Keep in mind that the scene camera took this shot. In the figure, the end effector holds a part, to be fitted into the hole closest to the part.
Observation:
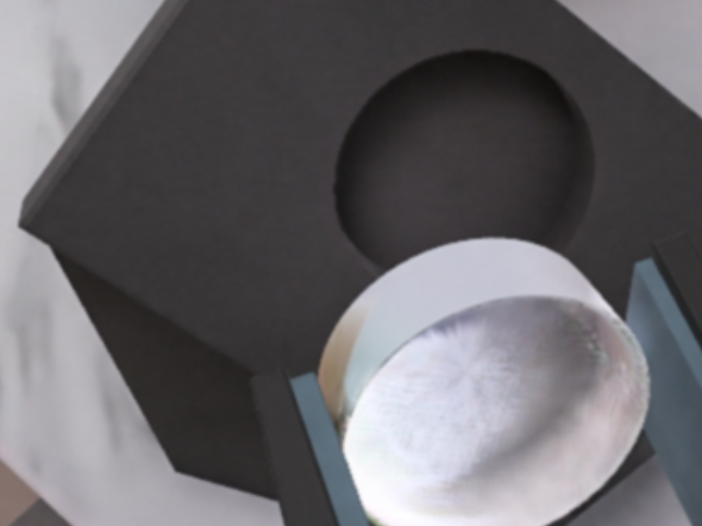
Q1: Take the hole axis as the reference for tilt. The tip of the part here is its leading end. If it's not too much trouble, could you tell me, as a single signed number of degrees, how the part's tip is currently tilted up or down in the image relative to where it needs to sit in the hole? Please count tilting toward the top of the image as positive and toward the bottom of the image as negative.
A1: +11°

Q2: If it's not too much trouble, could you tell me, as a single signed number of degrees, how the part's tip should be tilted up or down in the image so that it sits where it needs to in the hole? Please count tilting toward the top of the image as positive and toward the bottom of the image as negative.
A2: -11°

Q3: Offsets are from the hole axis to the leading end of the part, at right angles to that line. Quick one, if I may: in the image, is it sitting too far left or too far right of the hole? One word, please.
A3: left

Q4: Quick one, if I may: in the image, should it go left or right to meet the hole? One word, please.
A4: right

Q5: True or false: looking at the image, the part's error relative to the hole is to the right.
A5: False

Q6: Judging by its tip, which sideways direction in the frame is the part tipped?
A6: Left

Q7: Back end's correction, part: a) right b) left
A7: b

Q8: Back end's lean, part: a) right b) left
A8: a

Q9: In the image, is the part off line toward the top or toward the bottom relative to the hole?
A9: Toward the bottom

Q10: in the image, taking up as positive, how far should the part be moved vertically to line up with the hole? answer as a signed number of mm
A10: +11.3 mm
